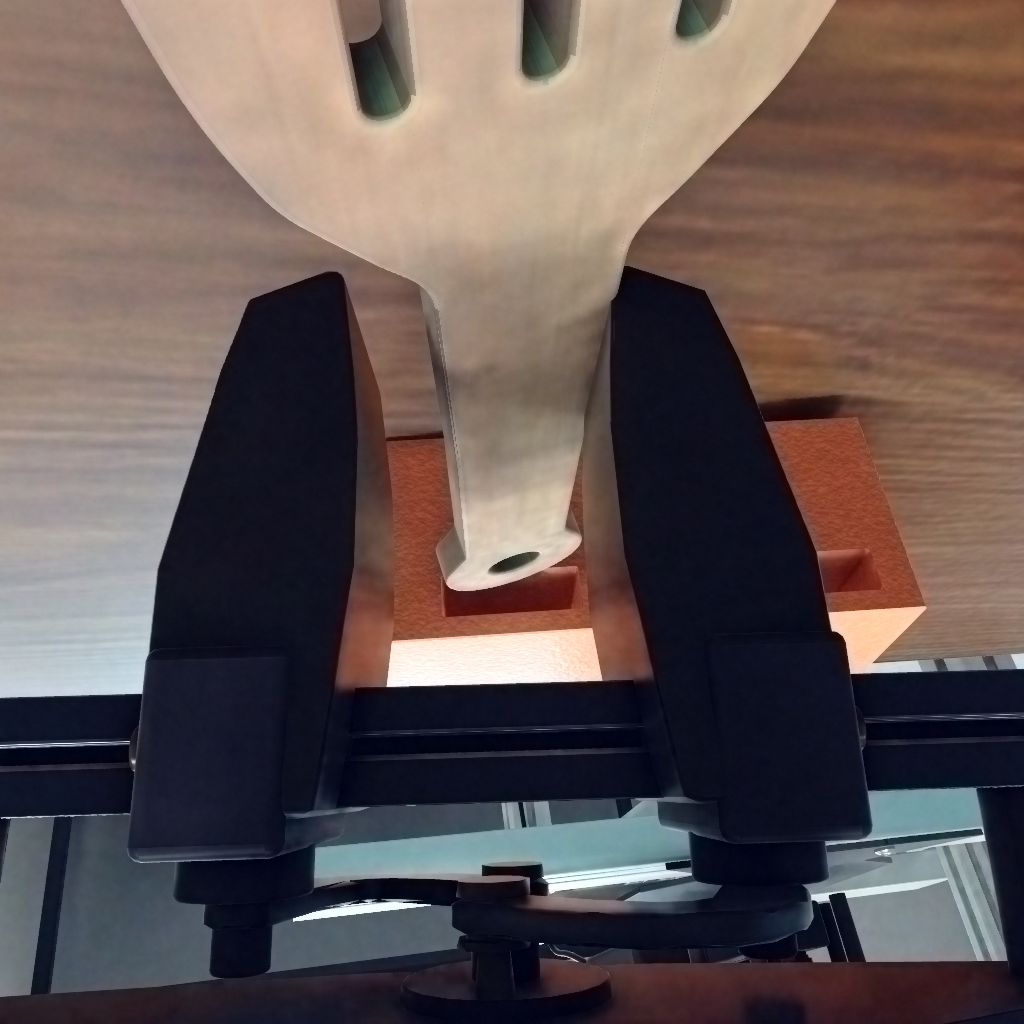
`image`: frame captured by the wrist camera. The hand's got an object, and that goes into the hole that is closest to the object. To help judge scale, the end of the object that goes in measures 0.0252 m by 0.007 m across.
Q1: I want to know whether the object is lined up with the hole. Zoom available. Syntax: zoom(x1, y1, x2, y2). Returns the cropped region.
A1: zoom(260, 190, 820, 750)
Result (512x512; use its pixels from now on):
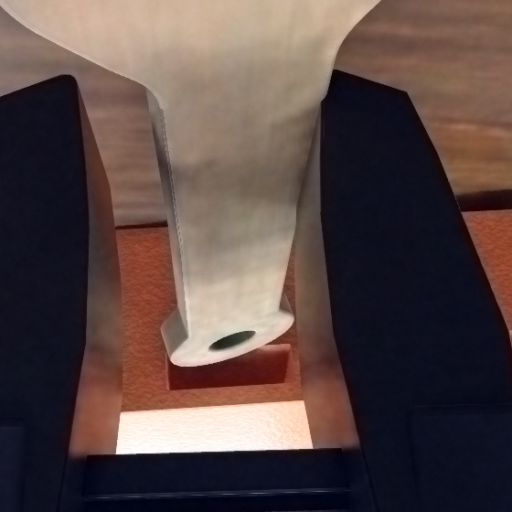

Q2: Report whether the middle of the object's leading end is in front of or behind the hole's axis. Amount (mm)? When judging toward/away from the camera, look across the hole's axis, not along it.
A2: behind, 2 mm

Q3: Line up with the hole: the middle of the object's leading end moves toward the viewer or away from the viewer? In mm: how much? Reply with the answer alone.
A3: toward, 2 mm

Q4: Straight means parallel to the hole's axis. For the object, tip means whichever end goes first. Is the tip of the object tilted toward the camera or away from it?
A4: away

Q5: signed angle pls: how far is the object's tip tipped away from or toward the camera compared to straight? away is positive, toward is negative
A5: +12°

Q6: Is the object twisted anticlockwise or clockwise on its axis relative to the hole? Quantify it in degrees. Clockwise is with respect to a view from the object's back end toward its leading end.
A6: anticlockwise, 14°

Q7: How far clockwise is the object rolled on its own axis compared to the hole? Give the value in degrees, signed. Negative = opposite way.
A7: -14

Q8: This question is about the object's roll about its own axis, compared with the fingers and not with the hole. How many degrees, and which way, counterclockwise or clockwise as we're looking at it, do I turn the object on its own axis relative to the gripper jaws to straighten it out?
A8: 17 degrees clockwise

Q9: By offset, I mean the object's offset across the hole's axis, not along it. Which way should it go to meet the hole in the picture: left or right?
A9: Right

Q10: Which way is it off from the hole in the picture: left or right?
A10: Left
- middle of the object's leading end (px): (226, 343)
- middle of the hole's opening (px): (230, 366)
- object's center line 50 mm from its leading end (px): (230, 250)
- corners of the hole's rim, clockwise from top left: (165, 351), (290, 343), (296, 382), (166, 390)
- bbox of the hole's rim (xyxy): [165, 343, 296, 390]
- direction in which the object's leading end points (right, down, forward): [-0.01, 0.33, 0.94]
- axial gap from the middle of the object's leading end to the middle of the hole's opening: 7 mm
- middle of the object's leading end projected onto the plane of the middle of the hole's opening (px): (226, 359)
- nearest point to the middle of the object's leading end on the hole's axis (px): (230, 350)
